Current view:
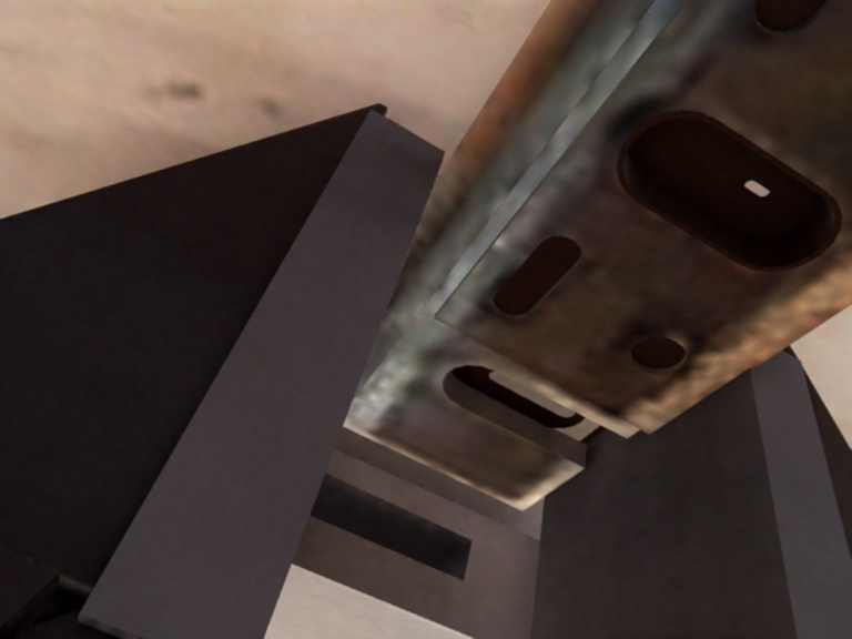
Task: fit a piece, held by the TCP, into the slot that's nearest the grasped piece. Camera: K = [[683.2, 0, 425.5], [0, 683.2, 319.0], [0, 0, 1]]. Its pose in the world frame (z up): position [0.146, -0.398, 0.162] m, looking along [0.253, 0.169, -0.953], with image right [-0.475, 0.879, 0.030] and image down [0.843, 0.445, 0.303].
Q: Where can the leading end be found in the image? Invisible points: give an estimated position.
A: (417, 448)

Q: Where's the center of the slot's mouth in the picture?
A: (359, 511)

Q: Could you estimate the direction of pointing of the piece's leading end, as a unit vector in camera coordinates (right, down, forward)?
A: [-0.45, 0.56, 0.70]

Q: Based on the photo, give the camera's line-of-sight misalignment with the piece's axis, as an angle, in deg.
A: 37°

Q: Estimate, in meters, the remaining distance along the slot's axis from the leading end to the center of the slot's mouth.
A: 0.0131 m

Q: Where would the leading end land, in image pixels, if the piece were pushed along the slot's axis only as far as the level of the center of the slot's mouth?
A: (371, 493)

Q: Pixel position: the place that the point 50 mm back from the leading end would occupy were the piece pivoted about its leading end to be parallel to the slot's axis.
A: (821, 44)

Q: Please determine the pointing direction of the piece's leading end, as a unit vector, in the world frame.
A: [0.86, -0.02, -0.51]

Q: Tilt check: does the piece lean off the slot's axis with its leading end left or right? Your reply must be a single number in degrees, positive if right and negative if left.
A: -2

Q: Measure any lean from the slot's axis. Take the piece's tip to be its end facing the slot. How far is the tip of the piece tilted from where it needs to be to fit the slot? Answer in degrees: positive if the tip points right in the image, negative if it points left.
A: -2°

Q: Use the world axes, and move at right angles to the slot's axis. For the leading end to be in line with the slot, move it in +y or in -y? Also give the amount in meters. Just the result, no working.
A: -y, 0.0008 m

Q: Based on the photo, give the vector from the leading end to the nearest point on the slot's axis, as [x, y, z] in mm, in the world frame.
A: [1.5, -0.8, 2.3]

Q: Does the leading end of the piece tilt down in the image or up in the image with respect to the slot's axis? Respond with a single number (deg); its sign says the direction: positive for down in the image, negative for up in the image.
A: 2

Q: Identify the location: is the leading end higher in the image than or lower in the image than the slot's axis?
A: higher

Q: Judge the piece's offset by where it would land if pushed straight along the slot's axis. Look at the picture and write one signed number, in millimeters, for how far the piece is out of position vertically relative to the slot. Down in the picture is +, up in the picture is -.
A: -2.4 mm

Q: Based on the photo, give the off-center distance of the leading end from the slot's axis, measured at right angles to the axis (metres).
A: 0.0028 m
